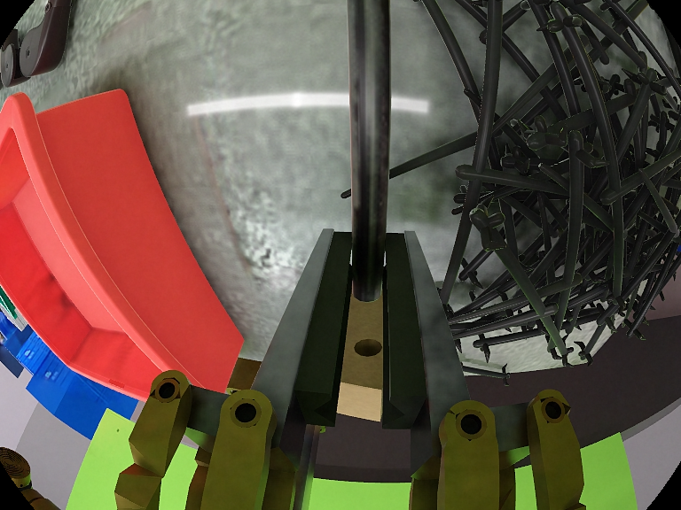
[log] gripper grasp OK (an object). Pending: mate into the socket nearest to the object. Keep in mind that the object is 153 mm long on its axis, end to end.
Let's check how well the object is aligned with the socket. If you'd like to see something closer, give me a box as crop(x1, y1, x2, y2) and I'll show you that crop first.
crop(270, 200, 490, 420)
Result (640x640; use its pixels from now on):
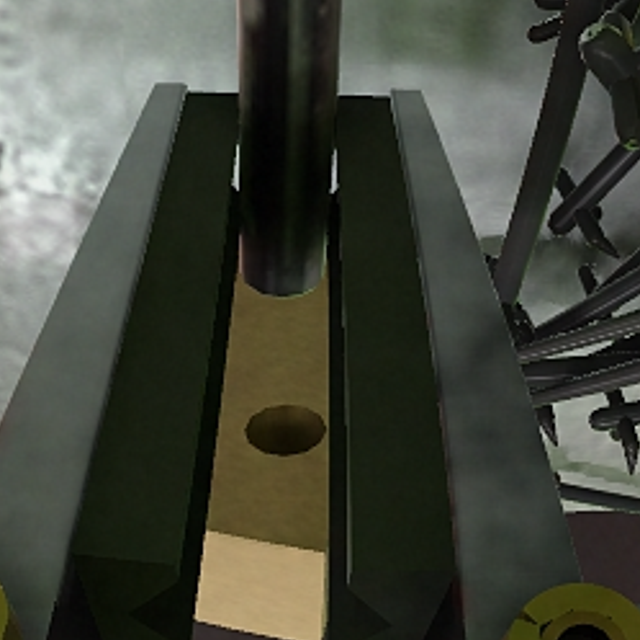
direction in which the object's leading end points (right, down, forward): [0.03, 0.81, 0.58]
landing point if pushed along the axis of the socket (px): [287, 413]
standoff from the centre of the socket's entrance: 34.2 mm
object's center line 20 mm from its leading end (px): [285, 173]

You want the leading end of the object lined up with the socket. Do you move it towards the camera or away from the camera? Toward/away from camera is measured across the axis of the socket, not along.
towards

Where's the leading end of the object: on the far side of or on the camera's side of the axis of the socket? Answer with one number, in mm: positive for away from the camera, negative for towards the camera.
3.7
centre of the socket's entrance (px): [285, 429]

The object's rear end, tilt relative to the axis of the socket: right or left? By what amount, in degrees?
4 deg right

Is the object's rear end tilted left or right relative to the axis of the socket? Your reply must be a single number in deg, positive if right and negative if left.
4

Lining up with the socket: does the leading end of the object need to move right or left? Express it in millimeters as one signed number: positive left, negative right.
0.6
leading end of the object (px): [281, 279]
